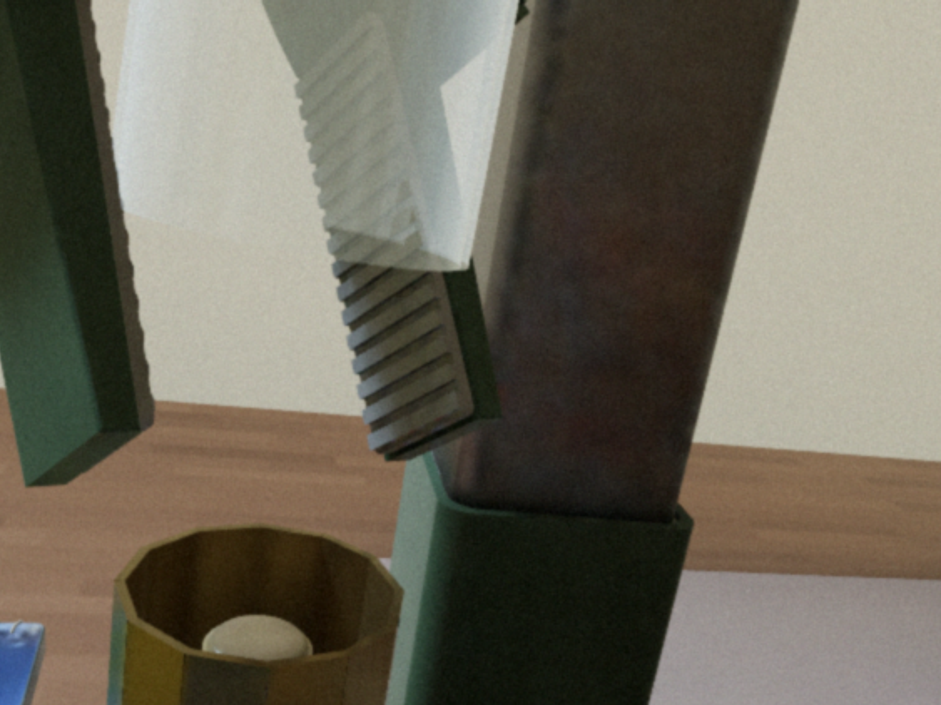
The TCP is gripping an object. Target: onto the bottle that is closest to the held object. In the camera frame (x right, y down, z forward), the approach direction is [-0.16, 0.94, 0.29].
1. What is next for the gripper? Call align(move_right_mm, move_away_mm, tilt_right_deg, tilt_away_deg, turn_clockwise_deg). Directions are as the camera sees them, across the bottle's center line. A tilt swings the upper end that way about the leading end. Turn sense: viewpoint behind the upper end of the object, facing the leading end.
align(1.3, -3.2, -3, -4, 0)
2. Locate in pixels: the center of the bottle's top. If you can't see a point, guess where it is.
[264, 585]
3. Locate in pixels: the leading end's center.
[293, 233]
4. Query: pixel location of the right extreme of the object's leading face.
[466, 266]
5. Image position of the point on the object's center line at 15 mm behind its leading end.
[311, 118]
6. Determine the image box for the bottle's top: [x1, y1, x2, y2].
[115, 523, 401, 666]
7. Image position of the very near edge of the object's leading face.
[290, 253]
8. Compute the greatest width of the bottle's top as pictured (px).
287 px
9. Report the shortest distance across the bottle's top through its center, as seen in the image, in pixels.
141 px
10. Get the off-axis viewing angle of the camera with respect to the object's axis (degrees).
85 degrees
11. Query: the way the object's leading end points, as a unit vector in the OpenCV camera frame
[-0.20, 0.95, 0.22]
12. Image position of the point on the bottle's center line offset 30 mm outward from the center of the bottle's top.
[286, 388]
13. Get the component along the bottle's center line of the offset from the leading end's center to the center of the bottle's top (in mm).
50.4 mm
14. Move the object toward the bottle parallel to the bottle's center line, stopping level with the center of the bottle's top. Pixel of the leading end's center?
[256, 573]
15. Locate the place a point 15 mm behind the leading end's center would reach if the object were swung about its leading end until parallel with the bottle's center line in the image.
[305, 117]
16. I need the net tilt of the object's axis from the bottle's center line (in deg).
5 degrees
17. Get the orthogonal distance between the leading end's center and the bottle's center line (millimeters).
3.5 mm
